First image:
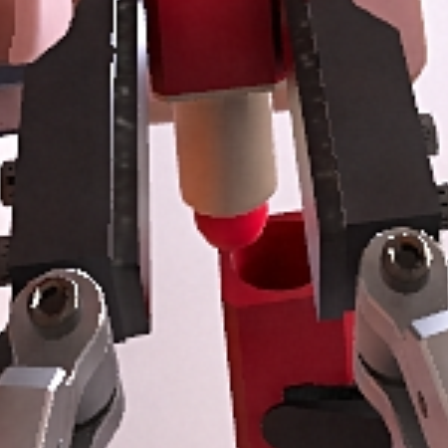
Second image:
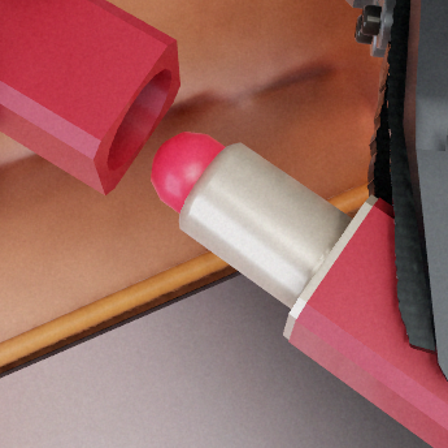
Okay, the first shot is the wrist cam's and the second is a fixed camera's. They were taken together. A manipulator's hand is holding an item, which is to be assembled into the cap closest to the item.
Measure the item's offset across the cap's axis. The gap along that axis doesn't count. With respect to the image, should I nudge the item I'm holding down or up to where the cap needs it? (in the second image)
up
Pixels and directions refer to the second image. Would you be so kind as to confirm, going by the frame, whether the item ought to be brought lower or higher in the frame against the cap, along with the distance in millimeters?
Higher, 2.4 mm
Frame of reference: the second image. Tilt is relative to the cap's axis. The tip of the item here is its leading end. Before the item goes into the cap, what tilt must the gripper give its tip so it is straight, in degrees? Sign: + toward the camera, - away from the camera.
+2°
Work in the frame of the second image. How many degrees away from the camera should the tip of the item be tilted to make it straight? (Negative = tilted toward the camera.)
-2°
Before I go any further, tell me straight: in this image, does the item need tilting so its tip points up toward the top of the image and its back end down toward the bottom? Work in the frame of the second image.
No
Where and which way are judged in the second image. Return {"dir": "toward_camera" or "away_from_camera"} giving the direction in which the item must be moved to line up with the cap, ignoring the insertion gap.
{"dir": "toward_camera"}
